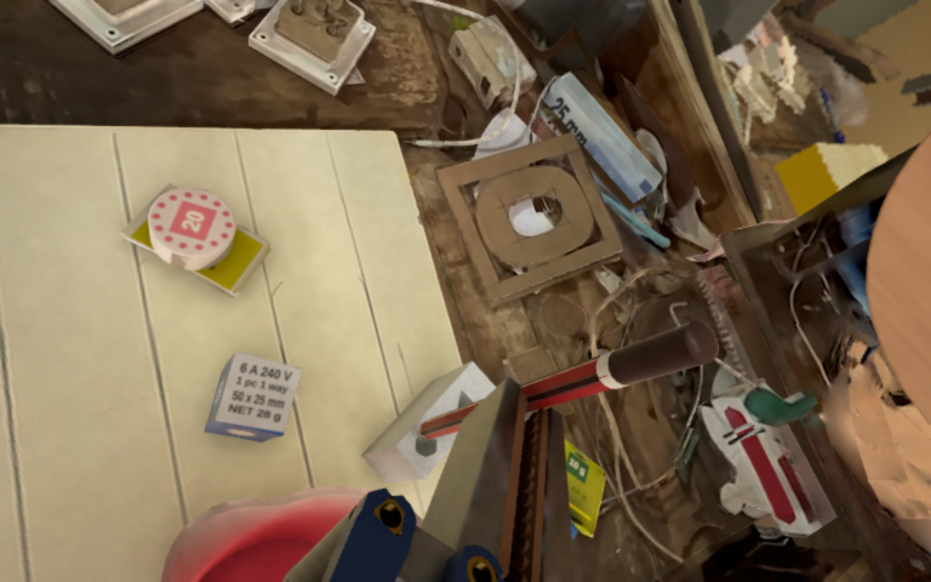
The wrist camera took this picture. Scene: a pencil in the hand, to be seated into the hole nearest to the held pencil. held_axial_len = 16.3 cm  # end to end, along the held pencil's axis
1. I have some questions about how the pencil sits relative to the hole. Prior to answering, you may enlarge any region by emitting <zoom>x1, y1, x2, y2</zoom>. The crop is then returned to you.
<zoom>350, 370, 480, 500</zoom>
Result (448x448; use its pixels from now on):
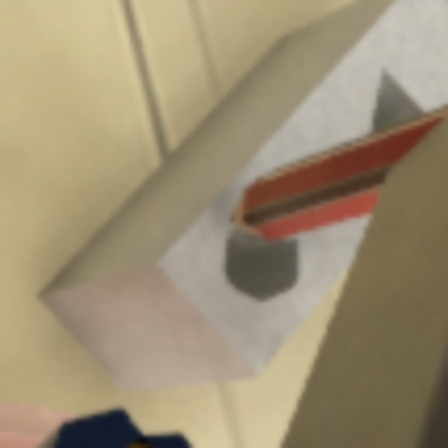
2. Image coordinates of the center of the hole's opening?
x=262, y=257
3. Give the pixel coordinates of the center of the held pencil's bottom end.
x=231, y=219
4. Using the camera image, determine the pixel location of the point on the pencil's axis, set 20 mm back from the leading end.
x=285, y=202
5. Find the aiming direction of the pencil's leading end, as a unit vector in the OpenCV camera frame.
[-0.39, 0.33, 0.86]
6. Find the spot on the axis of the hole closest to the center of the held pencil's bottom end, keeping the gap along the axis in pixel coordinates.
x=265, y=256
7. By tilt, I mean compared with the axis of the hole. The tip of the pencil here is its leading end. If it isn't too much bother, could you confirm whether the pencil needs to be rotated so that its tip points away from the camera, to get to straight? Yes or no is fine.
No
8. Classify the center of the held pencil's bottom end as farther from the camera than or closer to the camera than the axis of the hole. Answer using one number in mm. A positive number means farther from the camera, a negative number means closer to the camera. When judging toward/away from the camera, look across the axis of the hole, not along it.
-3.3
